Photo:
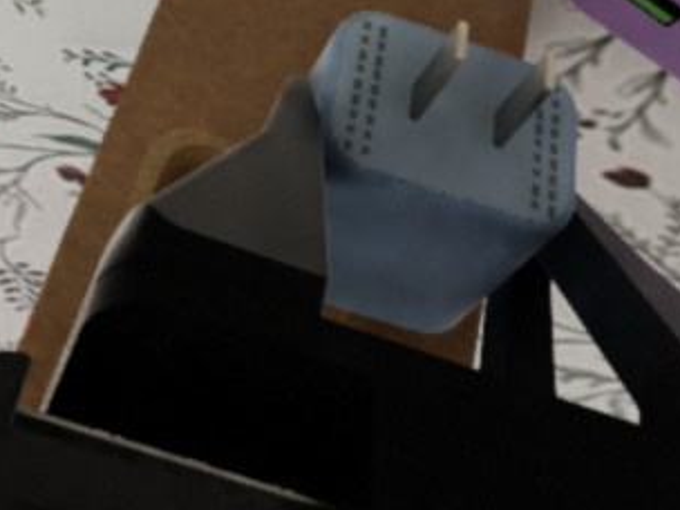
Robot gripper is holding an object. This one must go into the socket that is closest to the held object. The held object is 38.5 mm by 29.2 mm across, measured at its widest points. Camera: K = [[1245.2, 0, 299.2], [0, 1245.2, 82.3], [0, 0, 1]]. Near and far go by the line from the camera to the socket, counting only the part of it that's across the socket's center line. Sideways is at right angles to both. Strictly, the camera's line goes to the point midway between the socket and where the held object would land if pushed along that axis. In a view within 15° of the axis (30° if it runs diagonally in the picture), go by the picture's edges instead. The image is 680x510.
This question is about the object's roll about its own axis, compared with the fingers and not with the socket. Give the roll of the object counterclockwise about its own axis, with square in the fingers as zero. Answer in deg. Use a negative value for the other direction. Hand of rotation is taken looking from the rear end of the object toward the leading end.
2
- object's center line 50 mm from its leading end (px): (491,74)
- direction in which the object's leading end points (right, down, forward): [-0.31, 0.53, 0.79]
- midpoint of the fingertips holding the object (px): (408,151)
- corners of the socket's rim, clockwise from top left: (174,132), (372,208), (338,353), (122,274)
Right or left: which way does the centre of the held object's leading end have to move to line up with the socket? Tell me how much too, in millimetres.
left, 14.1 mm
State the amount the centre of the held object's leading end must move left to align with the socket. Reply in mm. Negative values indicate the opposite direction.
14.1
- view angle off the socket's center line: 30 deg
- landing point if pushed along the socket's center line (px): (323,279)
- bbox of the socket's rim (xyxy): [122, 132, 372, 353]
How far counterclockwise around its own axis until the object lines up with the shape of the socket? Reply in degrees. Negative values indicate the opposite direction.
-5
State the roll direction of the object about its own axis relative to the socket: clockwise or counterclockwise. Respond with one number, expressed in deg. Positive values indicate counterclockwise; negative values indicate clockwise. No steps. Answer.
5
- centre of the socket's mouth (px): (254,239)
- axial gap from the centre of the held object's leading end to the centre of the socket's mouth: 18.5 mm
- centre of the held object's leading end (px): (359,235)
